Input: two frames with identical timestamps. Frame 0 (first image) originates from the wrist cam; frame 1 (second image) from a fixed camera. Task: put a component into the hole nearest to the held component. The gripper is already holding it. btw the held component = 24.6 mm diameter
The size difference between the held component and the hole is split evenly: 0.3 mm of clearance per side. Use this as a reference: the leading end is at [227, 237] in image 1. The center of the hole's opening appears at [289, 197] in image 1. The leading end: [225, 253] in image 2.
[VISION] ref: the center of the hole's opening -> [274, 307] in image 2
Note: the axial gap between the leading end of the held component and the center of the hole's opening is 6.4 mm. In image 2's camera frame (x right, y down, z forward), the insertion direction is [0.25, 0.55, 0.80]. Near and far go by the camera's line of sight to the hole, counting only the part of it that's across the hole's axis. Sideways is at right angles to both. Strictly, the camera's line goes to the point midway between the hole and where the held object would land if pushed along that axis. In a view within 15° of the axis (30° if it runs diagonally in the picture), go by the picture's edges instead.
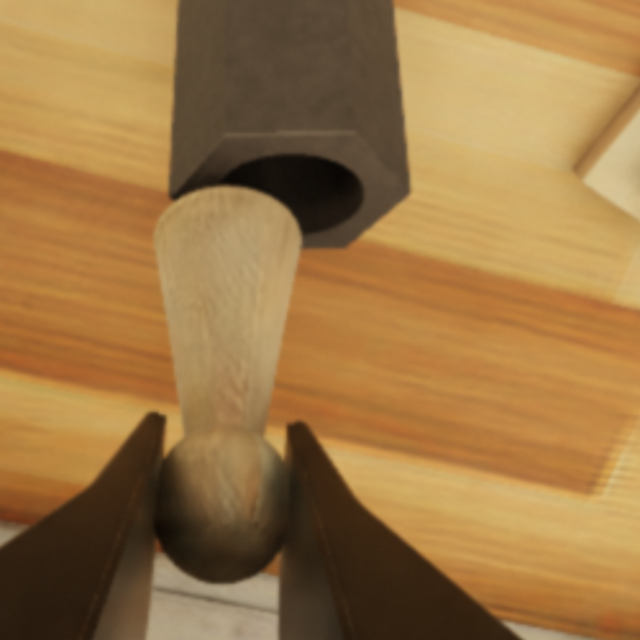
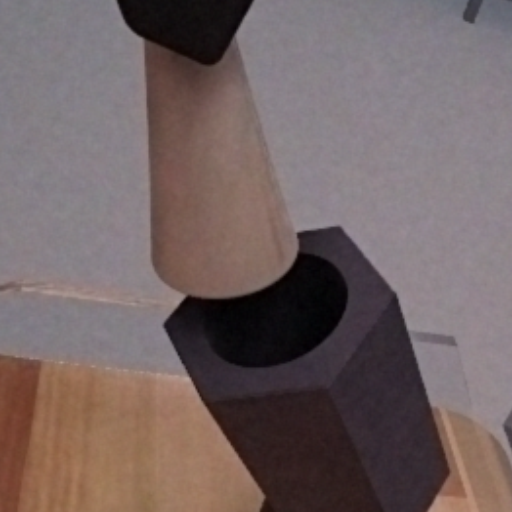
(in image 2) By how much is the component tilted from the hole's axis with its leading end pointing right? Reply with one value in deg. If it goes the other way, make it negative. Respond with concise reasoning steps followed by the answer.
Leading end at [225, 253]
30 mm back along its center line: [197, 82]
If it were straight, that would be at [148, 100]
The difference has a component of 51.6 px right
At about 7.06 px/mm, that's 51.6 / 7.06 = 7.3 mm
Its back end leans asin(7.3 / 30) = 14° that way, so its leading end points left
=> -14

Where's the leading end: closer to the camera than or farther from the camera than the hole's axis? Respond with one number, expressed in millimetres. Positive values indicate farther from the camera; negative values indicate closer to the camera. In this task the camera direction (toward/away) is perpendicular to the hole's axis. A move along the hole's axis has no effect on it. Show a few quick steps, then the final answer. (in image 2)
Image 2: leading end at [225, 253], hole at [274, 307]
Image 1: leading end at [227, 237], hole at [289, 197]
Let g be the gap along the axis, d the offset away from image 2's camera, and s the offset to the right in image 2
s ≈ -3.3 mm
In image 2 it looks 11.7 mm out along the axis: 0.73 g + 0.69 d + 0.01 s = 11.7
In image 1 it looks -10.6 mm across the axis (right is positive): -1.0 d + 0.1 s = -10.6
Solving: g = 6.4 mm, d = 10.3 mm
=> 10.3

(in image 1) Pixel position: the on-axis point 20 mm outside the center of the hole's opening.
[292, 301]

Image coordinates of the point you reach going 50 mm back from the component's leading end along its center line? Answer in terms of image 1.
[222, 498]

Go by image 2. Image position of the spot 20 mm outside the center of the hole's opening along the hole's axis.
[231, 218]

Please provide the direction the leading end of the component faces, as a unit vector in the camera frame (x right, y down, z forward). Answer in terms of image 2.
[0.02, 0.65, 0.76]

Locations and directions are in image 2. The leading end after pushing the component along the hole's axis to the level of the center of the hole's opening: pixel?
[239, 279]

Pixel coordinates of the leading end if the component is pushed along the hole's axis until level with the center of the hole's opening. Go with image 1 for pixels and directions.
[228, 205]

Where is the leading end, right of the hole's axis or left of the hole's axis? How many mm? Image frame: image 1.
left, 10.5 mm
